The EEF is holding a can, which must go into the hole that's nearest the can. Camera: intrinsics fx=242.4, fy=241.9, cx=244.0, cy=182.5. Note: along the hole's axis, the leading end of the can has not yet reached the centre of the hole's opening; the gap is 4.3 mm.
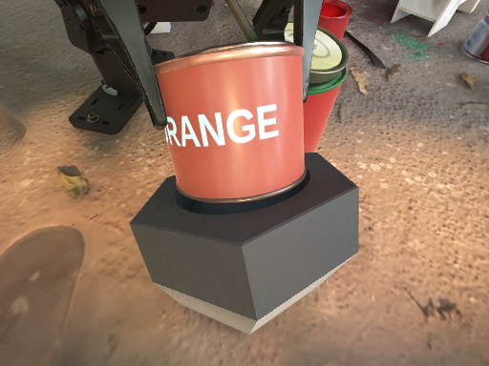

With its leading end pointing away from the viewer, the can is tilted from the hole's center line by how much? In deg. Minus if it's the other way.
1
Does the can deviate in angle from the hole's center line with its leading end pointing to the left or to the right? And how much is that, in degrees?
left, 3°
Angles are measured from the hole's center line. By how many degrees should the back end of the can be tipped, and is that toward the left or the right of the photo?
3°, toward the left.
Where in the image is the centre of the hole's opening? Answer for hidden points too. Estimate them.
[241, 180]
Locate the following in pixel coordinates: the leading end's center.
[240, 174]
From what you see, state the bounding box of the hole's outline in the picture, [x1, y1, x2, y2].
[174, 159, 310, 214]
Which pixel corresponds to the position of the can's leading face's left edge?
[176, 182]
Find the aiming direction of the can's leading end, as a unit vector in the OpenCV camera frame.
[0.11, 0.92, 0.38]
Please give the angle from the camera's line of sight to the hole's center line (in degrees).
69°
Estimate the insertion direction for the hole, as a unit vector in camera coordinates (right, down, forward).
[0.17, 0.92, 0.36]
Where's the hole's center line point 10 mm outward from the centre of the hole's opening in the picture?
[238, 165]
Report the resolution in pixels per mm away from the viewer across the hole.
0.6
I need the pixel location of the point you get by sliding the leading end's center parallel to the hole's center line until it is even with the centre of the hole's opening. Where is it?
[241, 180]
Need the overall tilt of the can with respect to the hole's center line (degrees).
4°
